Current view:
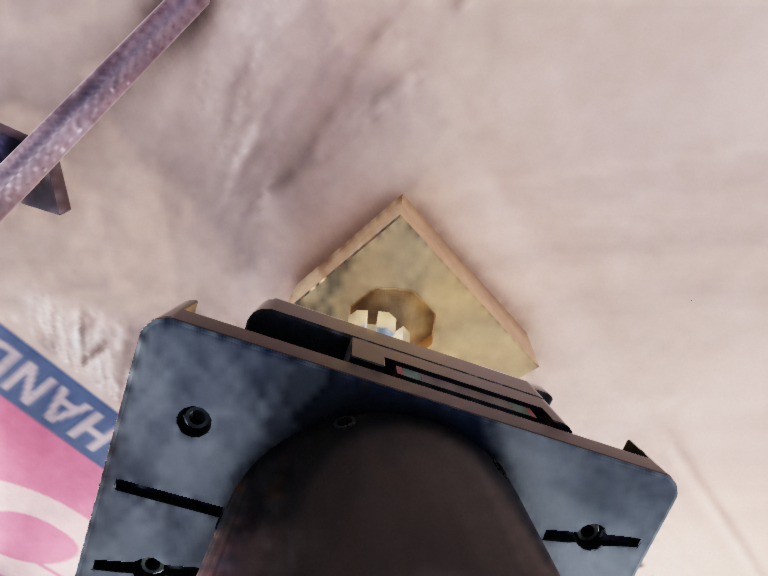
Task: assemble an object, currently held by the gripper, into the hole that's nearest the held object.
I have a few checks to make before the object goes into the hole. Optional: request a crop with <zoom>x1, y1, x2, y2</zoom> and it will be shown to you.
<zoom>280, 220, 490, 430</zoom>
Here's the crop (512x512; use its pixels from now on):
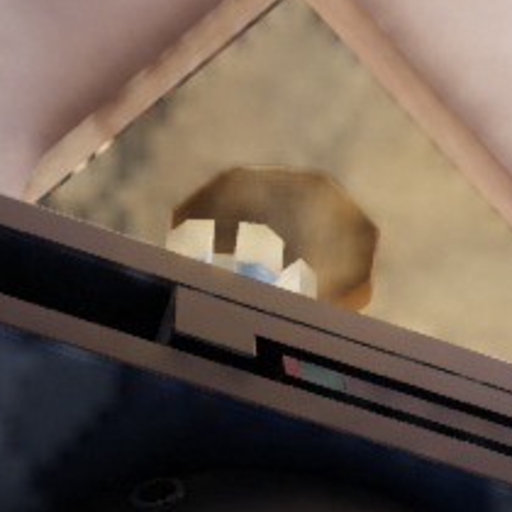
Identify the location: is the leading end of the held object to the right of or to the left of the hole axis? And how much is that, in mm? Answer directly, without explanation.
7 mm left
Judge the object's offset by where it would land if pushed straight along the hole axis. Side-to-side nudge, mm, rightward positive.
7 mm
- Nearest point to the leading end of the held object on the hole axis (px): [269, 265]
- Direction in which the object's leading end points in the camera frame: [0.07, -0.48, 0.88]
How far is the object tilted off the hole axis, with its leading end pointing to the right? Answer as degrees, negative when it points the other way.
0
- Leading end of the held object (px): [223, 297]
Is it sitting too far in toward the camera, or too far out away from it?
Too far out away from it
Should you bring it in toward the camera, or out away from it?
In toward the camera
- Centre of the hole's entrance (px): [270, 259]
